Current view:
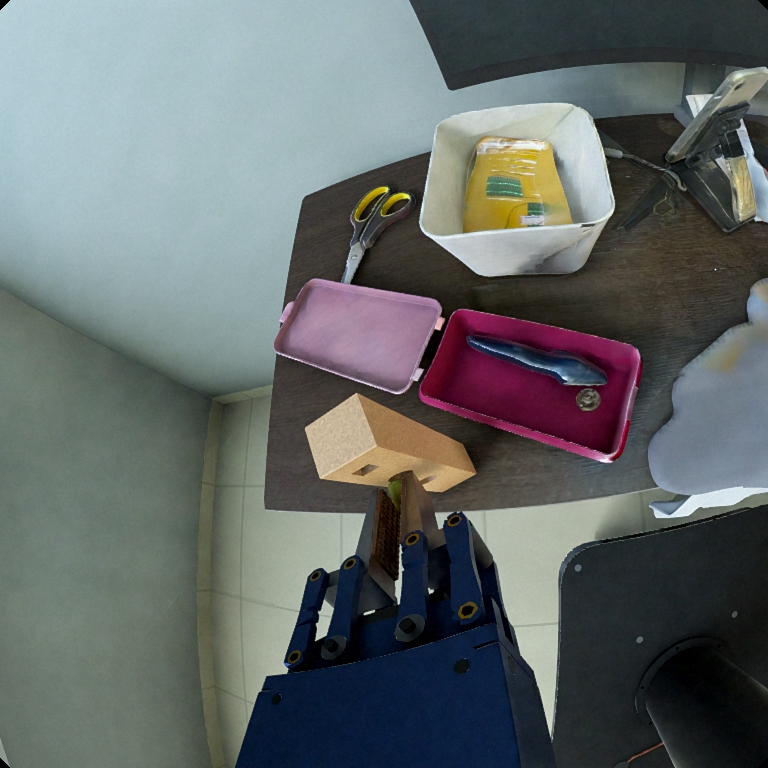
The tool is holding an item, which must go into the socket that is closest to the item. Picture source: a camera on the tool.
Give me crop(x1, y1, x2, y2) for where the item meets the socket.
crop(360, 420, 460, 520)
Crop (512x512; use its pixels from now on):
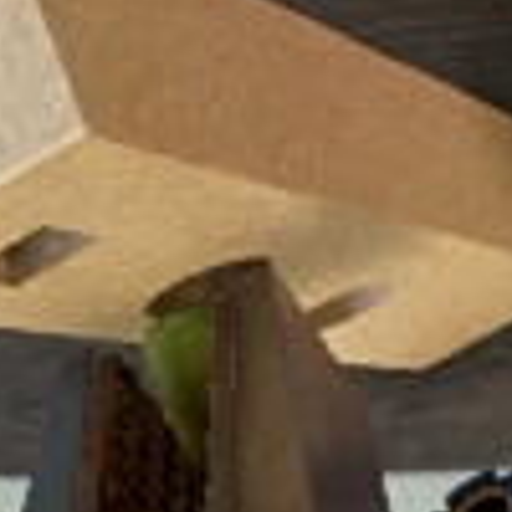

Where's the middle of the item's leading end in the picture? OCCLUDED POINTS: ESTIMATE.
(192, 317)

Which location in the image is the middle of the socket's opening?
(208, 288)

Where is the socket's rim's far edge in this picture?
(215, 305)

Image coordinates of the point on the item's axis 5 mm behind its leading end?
(208, 357)

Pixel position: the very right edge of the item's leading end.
(246, 296)

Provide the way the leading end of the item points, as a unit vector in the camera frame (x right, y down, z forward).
[-0.34, -0.80, 0.50]

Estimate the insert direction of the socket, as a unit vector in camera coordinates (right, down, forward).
[-0.35, -0.80, 0.49]

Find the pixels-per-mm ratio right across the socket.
9.1

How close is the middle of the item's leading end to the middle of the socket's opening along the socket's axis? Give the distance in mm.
1 mm

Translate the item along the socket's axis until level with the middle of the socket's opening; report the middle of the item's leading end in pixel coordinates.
(188, 307)

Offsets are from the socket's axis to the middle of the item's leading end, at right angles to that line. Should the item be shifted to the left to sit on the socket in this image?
No

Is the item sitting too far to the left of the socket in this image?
Yes

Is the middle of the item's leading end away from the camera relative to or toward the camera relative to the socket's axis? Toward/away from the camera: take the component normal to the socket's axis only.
Away

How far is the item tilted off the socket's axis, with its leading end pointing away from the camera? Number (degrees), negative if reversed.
0.3

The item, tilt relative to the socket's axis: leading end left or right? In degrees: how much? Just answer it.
Right, 0.6°
